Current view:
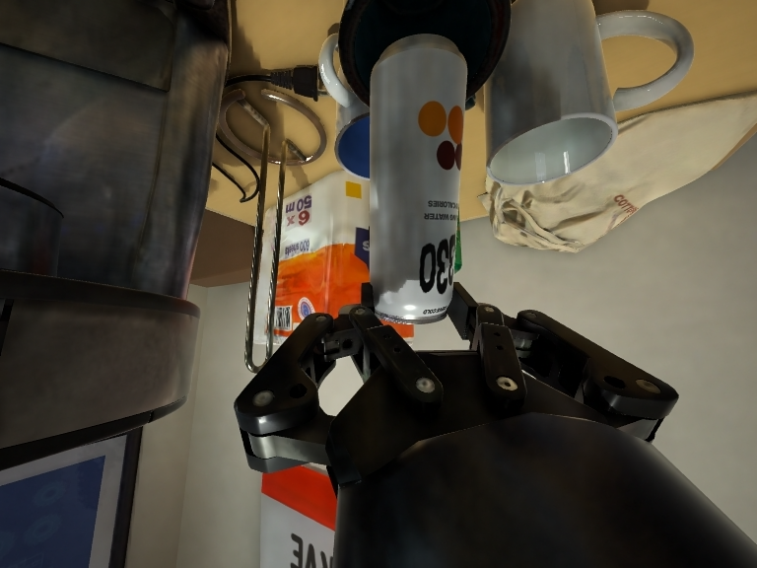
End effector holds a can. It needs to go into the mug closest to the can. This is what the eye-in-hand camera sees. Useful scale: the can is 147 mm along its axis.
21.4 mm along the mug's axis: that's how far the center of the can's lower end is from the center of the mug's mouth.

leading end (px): (418, 63)
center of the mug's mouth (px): (419, 58)
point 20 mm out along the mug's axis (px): (420, 85)
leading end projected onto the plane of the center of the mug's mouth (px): (417, 32)
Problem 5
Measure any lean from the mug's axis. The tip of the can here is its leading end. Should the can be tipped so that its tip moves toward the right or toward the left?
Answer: Its tip should move toward the left.
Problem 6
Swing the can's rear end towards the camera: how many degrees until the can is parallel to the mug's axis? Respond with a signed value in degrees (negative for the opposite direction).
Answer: 19
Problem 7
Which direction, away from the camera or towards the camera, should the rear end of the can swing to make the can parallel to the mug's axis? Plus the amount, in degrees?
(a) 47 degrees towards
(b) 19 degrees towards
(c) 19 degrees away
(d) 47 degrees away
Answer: b
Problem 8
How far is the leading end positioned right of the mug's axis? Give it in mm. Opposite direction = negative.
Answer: -1
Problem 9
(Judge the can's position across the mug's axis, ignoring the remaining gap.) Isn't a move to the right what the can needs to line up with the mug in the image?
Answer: Yes
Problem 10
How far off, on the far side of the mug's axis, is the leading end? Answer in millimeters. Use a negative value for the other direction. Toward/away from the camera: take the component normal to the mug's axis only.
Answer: -15
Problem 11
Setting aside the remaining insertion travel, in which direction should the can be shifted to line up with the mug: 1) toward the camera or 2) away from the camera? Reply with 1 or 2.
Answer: 2
